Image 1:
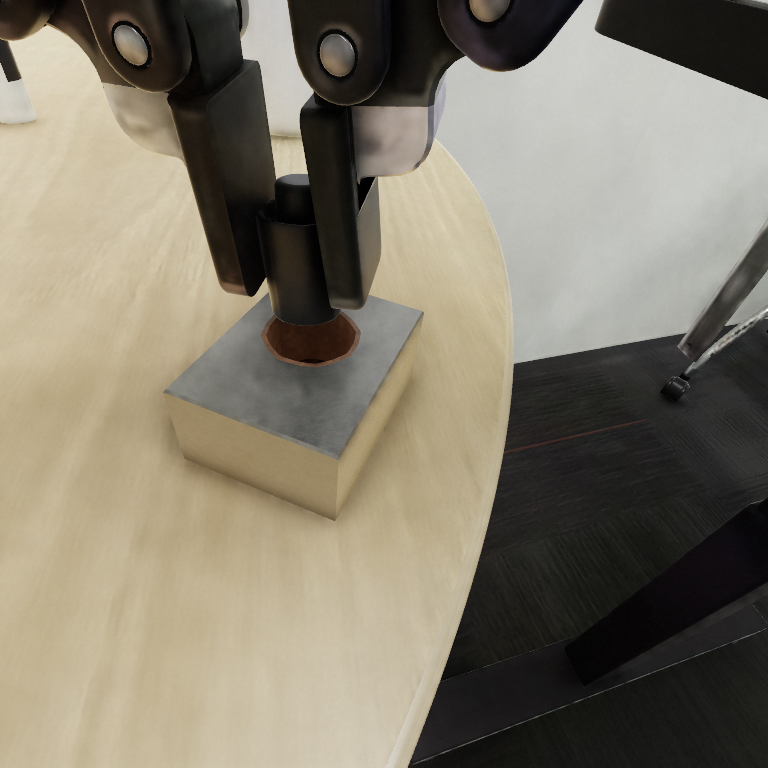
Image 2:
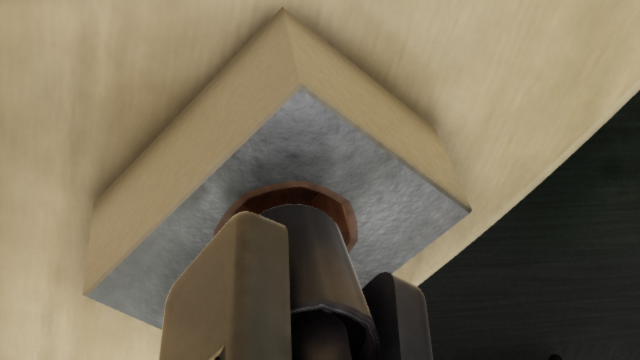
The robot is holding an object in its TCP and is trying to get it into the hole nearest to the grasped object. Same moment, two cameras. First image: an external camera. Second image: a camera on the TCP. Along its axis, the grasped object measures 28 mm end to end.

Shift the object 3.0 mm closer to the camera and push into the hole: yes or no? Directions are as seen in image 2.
No. That move goes the wrong way. Swing the object's tail end 7 degrees farther from the camera, pivoting on its leading end. Shift the object 3.0 mm farther from the camera. Then guide it straight in.
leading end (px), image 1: (307,308)
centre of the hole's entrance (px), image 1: (311,333)
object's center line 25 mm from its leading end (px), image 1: (301,197)
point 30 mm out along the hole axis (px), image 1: (310,210)
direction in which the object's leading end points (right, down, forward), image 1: [-0.05, 0.78, 0.62]
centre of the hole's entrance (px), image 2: (287,236)
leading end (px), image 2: (289,246)
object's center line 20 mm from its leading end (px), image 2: (306,343)
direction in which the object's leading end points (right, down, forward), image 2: [-0.14, -0.55, 0.83]
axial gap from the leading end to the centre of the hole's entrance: 5.1 mm
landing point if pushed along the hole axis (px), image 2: (286,222)
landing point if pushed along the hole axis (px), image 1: (307,326)
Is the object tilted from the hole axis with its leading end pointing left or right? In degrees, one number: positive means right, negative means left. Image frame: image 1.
2
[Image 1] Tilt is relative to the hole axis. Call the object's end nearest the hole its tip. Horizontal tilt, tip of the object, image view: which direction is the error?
Right
